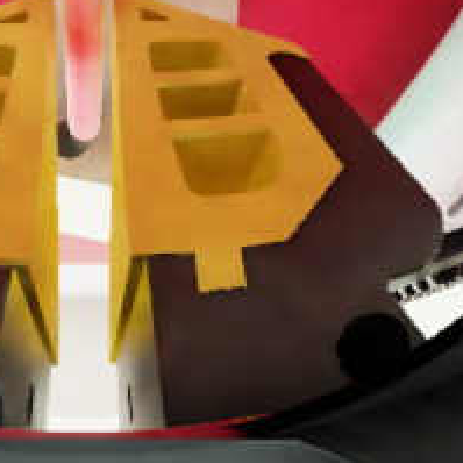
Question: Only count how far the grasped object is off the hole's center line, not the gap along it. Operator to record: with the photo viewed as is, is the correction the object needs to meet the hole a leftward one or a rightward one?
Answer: Leftward

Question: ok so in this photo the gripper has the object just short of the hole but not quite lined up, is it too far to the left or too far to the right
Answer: too far to the right

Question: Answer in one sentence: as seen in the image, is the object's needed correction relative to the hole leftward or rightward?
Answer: Its needed correction is leftward.
